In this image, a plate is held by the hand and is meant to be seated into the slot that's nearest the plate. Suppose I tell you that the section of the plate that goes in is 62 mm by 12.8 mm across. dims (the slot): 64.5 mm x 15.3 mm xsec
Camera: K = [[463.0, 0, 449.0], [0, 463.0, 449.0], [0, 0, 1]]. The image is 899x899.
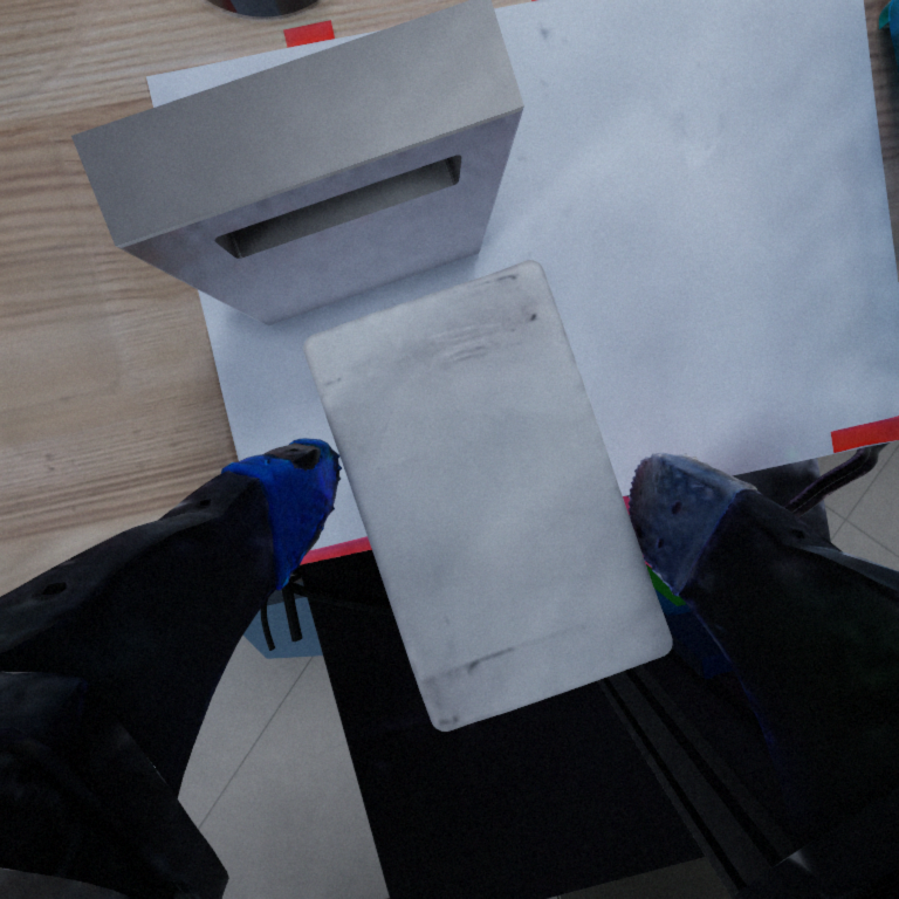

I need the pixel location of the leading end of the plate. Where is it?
(420, 302)
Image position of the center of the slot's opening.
(343, 209)
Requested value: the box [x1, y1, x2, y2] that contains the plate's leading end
[299, 253, 539, 346]
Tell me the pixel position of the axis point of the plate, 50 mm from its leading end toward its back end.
(485, 488)
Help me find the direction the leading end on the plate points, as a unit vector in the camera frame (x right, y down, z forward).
[-0.33, -0.95, 0.00]
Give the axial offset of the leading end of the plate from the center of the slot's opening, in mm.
29.9 mm
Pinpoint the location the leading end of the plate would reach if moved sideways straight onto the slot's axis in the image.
(382, 320)
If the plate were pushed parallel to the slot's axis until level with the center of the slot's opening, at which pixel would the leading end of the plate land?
(380, 185)
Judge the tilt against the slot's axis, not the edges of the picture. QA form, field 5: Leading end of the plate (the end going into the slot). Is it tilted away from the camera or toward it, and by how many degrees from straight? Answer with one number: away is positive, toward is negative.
5°
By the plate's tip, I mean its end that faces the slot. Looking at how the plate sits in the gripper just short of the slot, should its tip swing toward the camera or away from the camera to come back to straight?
Its tip should swing 5° toward the camera.
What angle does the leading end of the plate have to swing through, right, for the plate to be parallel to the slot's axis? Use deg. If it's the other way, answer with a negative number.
0
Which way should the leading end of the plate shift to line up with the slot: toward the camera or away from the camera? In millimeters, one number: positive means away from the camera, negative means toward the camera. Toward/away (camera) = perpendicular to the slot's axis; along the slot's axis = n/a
5.3
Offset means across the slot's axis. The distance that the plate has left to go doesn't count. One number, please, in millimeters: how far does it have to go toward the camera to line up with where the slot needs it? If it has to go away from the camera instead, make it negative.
-5.3 mm
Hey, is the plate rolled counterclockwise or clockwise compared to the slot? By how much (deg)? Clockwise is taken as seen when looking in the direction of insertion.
0 degrees
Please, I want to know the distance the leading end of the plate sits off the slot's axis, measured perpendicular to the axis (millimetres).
12.1 mm
